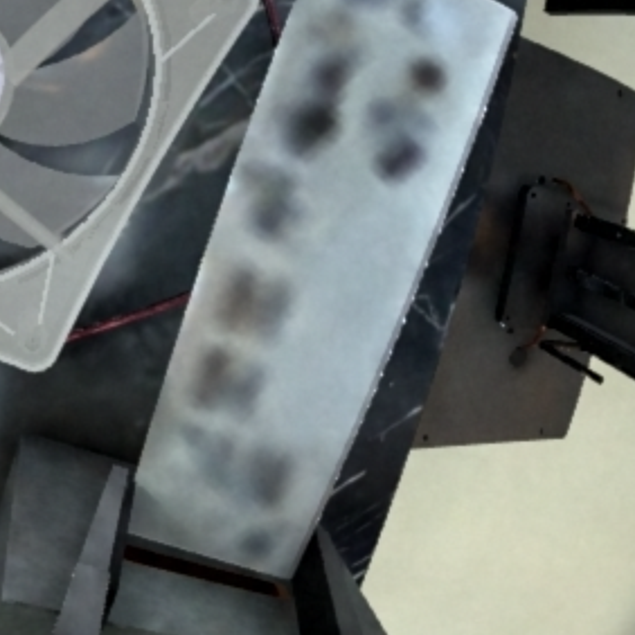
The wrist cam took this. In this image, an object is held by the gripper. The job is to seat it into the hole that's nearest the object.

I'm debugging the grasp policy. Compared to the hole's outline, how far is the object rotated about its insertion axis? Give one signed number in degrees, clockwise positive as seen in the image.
15°

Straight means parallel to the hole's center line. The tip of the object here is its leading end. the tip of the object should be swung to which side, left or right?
left
